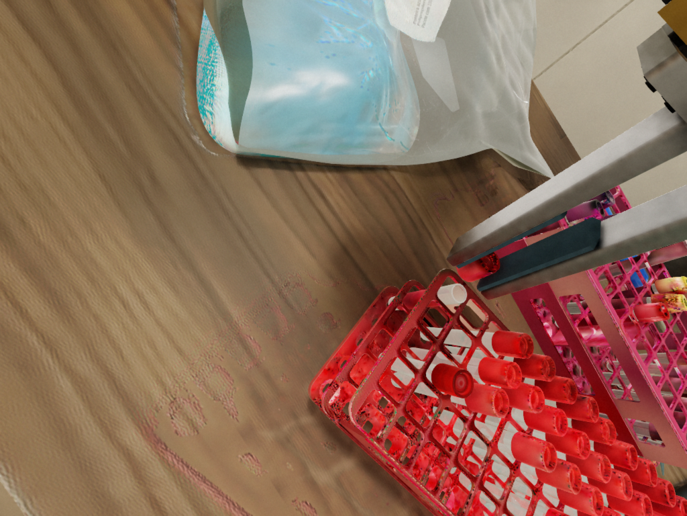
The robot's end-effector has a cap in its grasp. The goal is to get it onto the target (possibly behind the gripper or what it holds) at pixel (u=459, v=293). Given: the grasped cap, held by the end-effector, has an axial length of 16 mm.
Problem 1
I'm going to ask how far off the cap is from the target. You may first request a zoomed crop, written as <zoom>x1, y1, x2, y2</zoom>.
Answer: <zoom>400, 210, 510, 320</zoom>
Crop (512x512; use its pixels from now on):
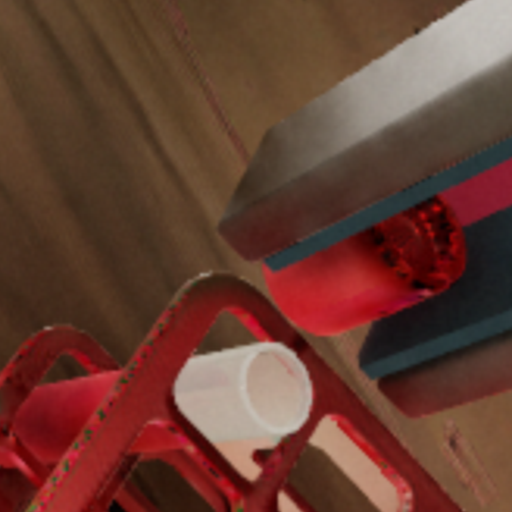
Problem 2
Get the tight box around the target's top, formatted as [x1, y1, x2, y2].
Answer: [240, 341, 313, 435]
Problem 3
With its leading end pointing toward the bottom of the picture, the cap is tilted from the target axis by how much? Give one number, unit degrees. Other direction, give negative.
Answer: 8
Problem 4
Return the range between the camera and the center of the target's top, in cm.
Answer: 18.0 cm
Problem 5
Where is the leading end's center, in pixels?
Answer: (308, 277)
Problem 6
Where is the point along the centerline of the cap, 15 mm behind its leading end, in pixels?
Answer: (412, 233)
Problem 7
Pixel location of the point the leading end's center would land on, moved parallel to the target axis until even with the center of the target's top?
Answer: (259, 290)
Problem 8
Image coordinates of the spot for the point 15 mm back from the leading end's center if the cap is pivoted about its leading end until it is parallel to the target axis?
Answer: (411, 251)
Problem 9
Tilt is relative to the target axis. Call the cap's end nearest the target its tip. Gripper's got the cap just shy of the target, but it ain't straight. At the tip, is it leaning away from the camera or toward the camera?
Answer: Toward
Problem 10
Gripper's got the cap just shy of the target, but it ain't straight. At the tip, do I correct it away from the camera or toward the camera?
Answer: Away
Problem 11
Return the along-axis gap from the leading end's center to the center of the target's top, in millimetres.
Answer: 8 mm
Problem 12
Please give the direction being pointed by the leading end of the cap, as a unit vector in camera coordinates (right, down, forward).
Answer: [-0.40, 0.35, 0.84]
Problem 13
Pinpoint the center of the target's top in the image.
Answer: (277, 388)
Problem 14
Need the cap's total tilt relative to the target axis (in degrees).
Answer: 9°
